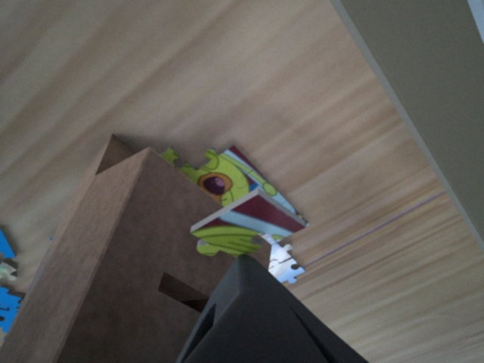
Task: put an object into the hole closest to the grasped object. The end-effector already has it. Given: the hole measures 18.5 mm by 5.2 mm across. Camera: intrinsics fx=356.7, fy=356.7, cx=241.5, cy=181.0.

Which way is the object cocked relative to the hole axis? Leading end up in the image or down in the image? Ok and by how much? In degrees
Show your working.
Leading end at (201, 250)
20 mm back along its center line: (264, 218)
If it were straight, that would be at (269, 234)
The difference has a component of 17.2 px up in the image
At about 4.8 px/mm, that's 17.2 / 4.8 = 3.6 mm
Its rear end leans asin(3.6 / 20) = 10° that way, so its leading end points down in the image
So: Down, 10°
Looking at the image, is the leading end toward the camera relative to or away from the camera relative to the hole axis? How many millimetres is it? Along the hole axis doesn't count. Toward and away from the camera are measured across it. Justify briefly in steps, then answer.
Leading end at (201, 250), hole at (186, 294)
Gap along the axis ≈ 14.5 mm
Pushed straight in, it lands at (163, 259)
Its miss has a component of 18.3 px toward the camera
Scale that way ≈ 2.91 px/mm
Offset = 18.3 / 2.91 = 6.3 mm
So: Toward, 6.3 mm
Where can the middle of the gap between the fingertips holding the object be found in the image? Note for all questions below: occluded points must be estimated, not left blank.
(235, 274)
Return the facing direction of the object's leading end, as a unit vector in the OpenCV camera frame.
[-0.72, 0.44, 0.54]
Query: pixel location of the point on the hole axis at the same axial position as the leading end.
(225, 289)
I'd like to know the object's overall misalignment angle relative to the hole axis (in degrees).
10°
